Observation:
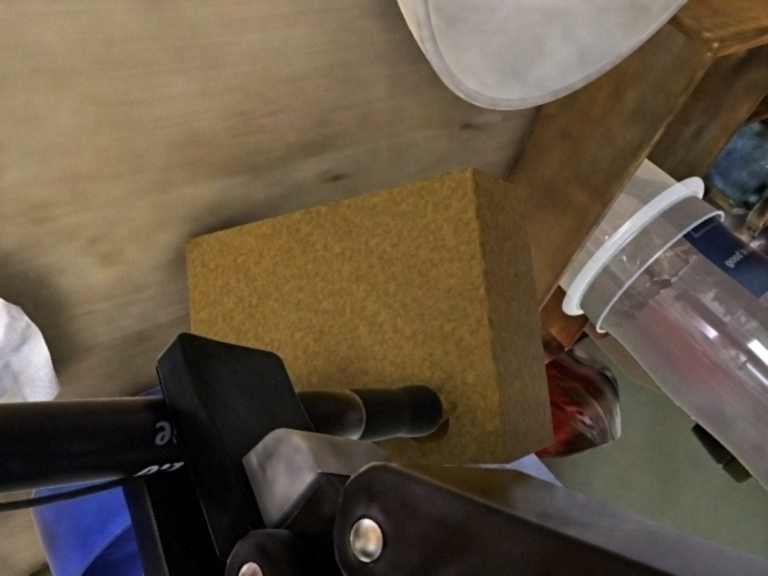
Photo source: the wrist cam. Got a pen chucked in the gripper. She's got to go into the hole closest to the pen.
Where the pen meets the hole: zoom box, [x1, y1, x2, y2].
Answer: [330, 300, 530, 500]
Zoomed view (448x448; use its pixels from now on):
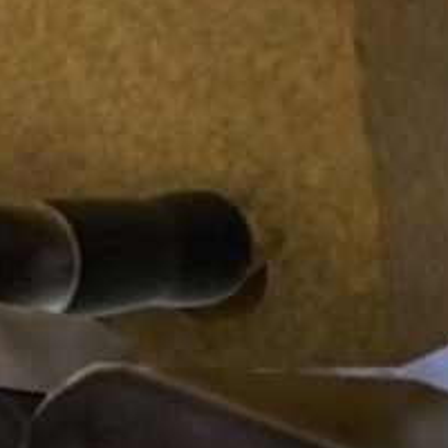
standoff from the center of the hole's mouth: 2.1 mm
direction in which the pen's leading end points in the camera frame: [0.56, 0.09, 0.82]
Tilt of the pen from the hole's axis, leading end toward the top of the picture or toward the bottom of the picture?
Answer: down
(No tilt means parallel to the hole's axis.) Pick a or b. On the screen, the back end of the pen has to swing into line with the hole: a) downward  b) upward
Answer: a
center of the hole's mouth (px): (214, 266)
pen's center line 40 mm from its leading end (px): (69, 258)
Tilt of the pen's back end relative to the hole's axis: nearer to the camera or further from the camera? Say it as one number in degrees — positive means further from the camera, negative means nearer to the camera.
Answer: +1
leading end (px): (274, 239)
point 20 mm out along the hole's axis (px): (124, 288)
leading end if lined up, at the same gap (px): (205, 269)
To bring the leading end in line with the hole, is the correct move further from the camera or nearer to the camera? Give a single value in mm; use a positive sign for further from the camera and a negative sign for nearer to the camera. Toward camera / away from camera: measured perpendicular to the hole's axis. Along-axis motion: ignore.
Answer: +9.8
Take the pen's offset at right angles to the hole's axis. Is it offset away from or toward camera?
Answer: Toward
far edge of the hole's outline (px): (164, 278)
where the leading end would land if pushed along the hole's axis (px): (282, 237)
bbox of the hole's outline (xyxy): [163, 207, 267, 326]
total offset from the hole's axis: 9.9 mm
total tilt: 4°
